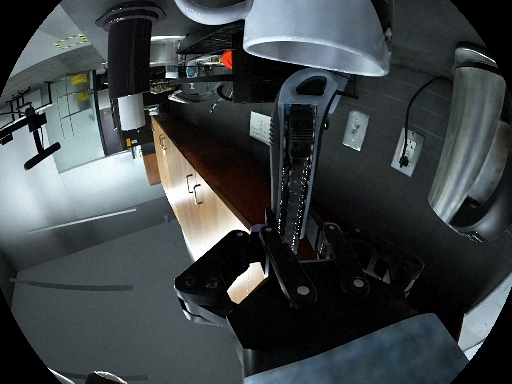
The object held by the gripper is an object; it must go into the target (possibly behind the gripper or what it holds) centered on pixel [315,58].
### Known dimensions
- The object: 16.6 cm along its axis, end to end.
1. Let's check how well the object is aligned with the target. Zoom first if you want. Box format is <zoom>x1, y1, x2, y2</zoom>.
<zoom>190, 20, 420, 250</zoom>
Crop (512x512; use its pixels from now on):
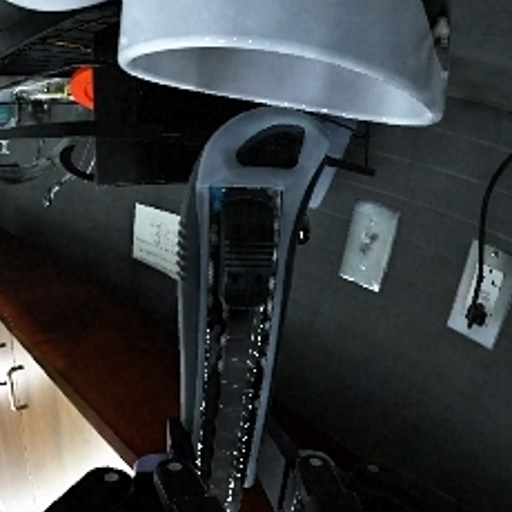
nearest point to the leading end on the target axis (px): [278, 103]
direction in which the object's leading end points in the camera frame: [-0.01, -0.86, -0.51]

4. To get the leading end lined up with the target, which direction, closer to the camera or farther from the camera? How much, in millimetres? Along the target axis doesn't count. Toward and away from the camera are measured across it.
Hard to tell from this view: probably between 25.0 mm closer and 8.0 mm closer. A closer look or another angle would help.
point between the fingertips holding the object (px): [219, 437]
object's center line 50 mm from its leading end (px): [268, 264]

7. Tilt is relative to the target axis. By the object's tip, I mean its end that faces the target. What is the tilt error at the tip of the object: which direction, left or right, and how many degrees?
Left, 5.1°
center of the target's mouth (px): [280, 85]
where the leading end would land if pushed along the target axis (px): [278, 91]
